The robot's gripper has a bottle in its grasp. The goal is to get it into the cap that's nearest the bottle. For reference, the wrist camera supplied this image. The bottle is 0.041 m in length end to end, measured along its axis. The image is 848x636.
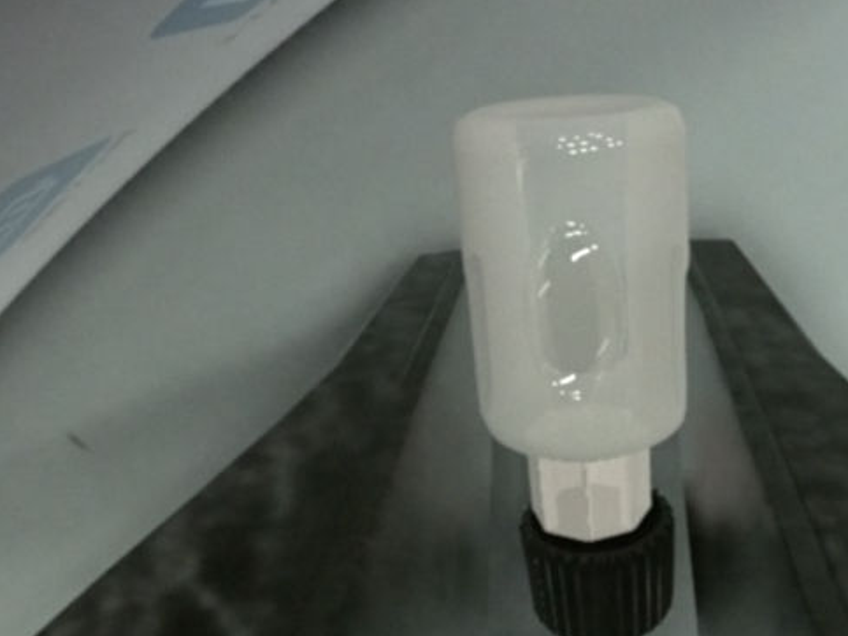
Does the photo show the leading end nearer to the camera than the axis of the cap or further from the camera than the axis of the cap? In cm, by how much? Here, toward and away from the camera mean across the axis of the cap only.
0.04 cm further
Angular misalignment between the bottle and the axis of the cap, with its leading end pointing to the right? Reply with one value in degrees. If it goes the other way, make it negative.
-1
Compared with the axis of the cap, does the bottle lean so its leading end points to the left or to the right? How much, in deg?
1° left
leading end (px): [591, 506]
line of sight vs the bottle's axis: 57°
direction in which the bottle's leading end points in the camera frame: [0.06, 0.94, 0.33]
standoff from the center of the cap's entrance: 0.07 cm
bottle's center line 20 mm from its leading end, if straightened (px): [576, 329]
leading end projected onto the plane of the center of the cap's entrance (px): [591, 512]
